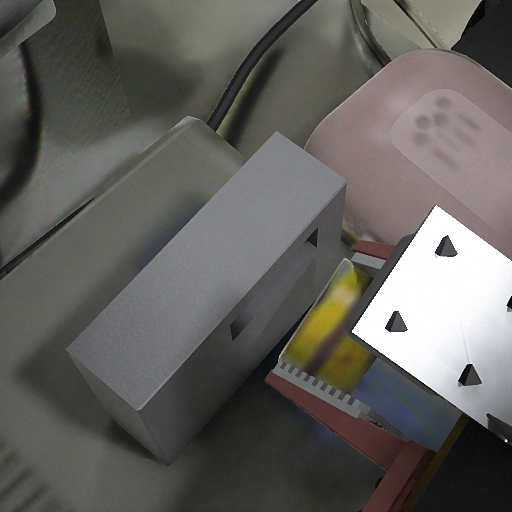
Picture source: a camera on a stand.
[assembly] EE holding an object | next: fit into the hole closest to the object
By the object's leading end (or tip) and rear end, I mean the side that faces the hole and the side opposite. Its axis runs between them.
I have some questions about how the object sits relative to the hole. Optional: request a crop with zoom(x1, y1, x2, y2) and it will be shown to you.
zoom(210, 200, 410, 400)
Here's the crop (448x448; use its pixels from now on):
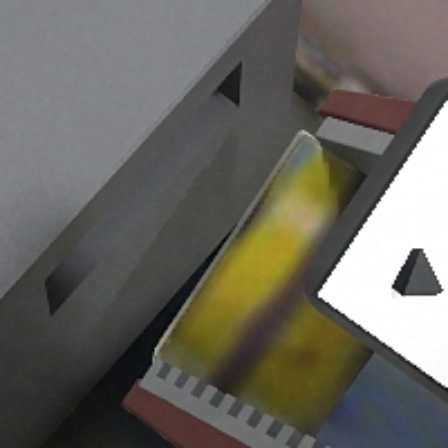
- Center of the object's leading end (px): x=226, y=245
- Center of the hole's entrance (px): x=146, y=188
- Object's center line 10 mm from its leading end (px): x=293, y=289
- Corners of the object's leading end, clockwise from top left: x=300, y=128, x=304, y=133, x=149, y=366, x=152, y=352
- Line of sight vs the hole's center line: 75 degrees
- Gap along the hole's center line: 12.8 mm
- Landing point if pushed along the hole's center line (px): x=148, y=186
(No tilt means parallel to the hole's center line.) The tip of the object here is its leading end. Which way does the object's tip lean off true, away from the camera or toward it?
Toward
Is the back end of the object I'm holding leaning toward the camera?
No.
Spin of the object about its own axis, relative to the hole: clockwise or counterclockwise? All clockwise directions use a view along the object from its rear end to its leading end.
Counterclockwise
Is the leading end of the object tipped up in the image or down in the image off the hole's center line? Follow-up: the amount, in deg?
Down, 4 degrees
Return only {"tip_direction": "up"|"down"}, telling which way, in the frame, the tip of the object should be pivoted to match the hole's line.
{"tip_direction": "up"}
